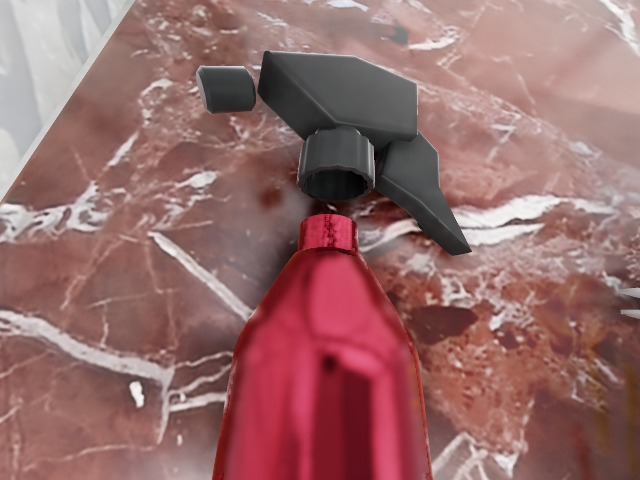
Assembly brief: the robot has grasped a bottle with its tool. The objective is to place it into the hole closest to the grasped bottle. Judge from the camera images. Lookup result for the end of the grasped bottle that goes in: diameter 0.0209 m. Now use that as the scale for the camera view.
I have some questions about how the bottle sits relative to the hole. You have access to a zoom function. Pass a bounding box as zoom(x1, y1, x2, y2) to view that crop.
zoom(110, 90, 500, 480)
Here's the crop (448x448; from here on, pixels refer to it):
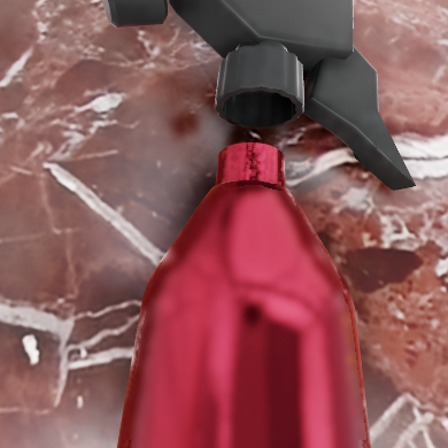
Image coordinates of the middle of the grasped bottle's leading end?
(251, 159)
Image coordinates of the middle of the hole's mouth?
(259, 111)
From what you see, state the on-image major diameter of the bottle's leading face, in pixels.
67 px
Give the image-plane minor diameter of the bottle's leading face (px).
31 px
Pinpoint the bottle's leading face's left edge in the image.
(217, 158)
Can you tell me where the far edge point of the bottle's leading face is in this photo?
(250, 173)
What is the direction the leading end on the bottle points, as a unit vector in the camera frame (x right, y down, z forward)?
[0.04, -0.91, 0.41]
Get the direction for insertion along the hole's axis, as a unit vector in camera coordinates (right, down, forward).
[0.05, -0.96, 0.26]
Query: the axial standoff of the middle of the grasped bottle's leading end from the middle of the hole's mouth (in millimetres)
14.0 mm
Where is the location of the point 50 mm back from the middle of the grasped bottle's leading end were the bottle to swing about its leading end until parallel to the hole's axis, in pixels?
(243, 336)
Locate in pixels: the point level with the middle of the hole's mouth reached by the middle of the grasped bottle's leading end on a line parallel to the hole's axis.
(252, 119)
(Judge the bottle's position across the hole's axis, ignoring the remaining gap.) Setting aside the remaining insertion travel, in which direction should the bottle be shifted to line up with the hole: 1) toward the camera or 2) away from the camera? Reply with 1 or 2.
1
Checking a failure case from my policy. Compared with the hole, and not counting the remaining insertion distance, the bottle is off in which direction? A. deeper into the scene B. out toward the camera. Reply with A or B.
A
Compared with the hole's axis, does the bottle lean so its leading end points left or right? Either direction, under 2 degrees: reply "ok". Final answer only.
ok
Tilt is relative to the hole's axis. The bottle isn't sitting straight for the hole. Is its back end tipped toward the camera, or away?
Toward
